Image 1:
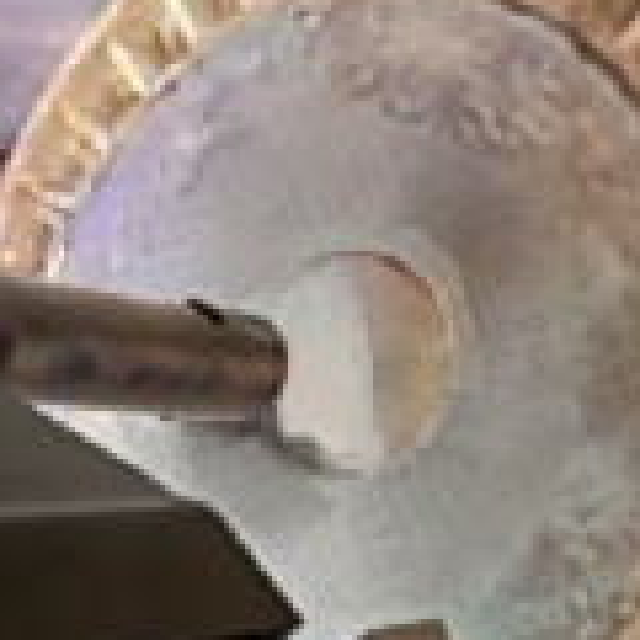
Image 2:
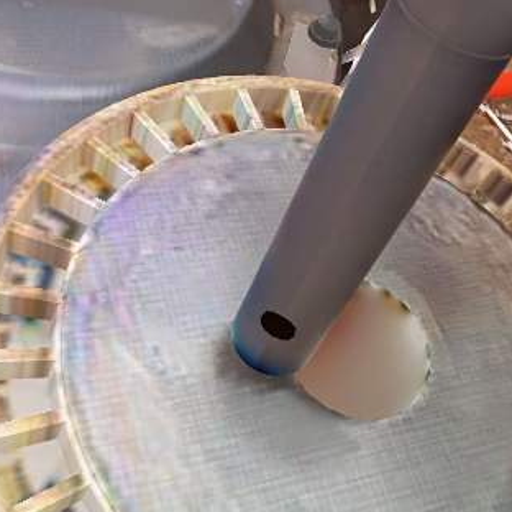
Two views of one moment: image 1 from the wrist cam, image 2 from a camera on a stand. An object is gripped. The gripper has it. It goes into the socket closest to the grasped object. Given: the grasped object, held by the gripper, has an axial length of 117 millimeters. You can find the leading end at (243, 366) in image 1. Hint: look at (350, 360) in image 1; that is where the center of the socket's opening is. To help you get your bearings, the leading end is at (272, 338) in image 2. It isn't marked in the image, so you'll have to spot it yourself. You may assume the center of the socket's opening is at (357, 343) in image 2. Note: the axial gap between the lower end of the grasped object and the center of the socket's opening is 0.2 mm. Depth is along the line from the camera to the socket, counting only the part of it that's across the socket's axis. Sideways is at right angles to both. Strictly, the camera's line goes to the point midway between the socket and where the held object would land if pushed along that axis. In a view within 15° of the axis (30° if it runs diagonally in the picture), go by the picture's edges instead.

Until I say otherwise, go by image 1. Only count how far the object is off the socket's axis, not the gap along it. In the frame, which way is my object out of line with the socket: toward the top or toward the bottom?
bottom
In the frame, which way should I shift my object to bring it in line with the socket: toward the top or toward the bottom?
top
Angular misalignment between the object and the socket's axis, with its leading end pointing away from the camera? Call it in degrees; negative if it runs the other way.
-1
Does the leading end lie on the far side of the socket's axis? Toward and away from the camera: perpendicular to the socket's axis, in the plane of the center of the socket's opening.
Yes
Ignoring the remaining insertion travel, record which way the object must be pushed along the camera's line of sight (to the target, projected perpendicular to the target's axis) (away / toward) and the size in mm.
Toward, 15.1 mm
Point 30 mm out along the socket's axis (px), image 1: (213, 346)
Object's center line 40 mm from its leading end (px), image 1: (41, 342)
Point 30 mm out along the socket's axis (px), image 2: (434, 245)
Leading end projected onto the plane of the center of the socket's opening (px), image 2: (272, 338)
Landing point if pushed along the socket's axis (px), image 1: (244, 366)
